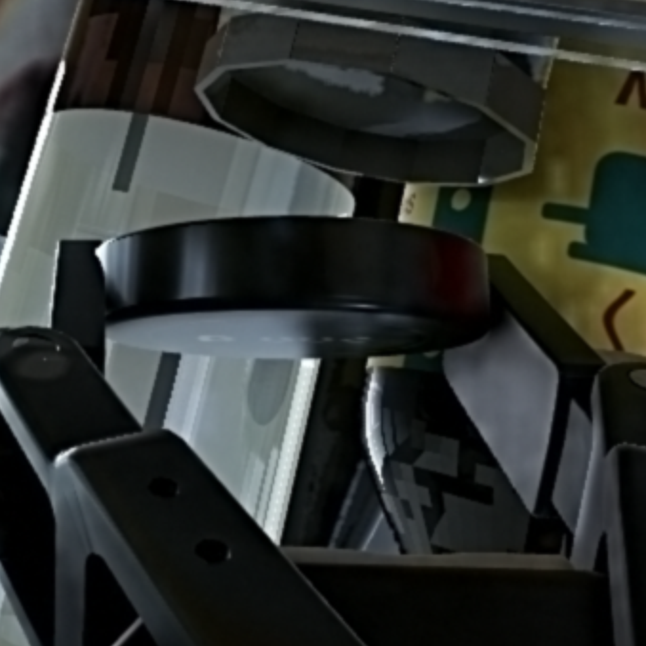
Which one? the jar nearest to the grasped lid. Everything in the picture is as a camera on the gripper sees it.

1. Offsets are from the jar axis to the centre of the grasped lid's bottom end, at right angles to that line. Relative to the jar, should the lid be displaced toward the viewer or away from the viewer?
Toward the viewer
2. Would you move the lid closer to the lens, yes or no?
Yes
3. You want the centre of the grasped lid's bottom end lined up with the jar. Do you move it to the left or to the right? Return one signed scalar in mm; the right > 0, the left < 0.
6.3
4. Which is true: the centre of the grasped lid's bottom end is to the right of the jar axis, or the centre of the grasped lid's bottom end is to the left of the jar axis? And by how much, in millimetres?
left, 6.3 mm
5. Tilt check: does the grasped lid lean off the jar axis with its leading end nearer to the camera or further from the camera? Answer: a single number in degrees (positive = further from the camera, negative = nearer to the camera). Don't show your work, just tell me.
1
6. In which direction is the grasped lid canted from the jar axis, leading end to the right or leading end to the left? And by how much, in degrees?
left, 15 degrees
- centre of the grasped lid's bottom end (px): (282, 259)
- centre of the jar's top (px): (357, 131)
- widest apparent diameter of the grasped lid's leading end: 394 px
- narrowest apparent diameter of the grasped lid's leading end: 79 px
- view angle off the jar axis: 72 degrees
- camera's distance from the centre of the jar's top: 16.8 cm
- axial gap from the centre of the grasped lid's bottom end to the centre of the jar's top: 22.1 mm
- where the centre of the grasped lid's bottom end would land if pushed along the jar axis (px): (316, 127)
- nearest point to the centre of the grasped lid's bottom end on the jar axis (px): (324, 267)
